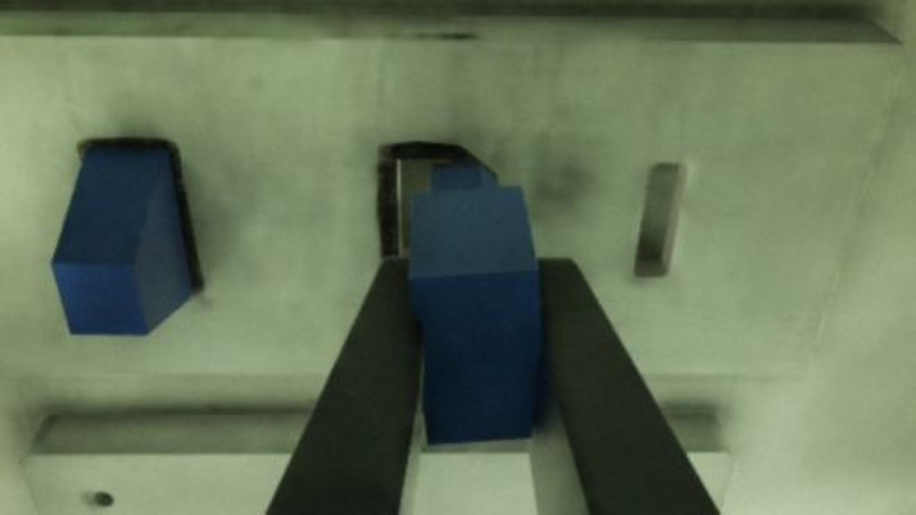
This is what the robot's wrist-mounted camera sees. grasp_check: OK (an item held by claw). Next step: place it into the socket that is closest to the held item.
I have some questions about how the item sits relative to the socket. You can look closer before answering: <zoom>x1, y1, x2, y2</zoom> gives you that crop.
<zoom>220, 0, 640, 420</zoom>
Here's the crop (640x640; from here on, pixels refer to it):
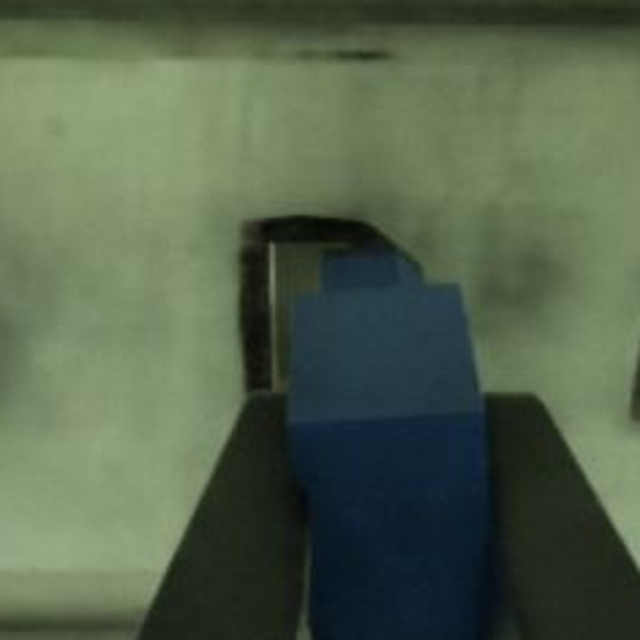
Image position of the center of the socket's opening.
(329, 341)
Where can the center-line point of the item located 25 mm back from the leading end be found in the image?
(393, 536)
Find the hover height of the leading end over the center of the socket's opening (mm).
3.8 mm
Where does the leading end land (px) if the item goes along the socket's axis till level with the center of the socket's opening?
(375, 314)
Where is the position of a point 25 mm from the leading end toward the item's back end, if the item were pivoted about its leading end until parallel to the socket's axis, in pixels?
(388, 536)
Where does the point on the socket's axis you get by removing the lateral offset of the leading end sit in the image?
(329, 365)
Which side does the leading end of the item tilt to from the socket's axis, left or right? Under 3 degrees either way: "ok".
ok
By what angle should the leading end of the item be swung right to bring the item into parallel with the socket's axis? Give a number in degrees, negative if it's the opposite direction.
1
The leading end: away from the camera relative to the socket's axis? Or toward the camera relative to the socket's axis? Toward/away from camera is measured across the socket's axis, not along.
toward
